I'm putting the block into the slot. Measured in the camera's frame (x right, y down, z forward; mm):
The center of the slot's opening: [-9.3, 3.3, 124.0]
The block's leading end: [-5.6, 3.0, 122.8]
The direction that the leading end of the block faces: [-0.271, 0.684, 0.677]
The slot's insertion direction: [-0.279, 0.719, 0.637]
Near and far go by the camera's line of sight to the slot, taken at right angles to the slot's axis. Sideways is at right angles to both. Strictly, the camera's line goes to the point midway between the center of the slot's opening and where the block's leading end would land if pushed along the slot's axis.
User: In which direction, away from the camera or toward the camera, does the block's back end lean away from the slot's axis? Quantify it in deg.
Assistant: toward, 3°
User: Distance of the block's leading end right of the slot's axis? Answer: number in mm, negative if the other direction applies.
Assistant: 3.3
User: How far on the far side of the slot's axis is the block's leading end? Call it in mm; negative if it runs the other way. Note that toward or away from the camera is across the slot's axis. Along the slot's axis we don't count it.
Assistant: -0.1
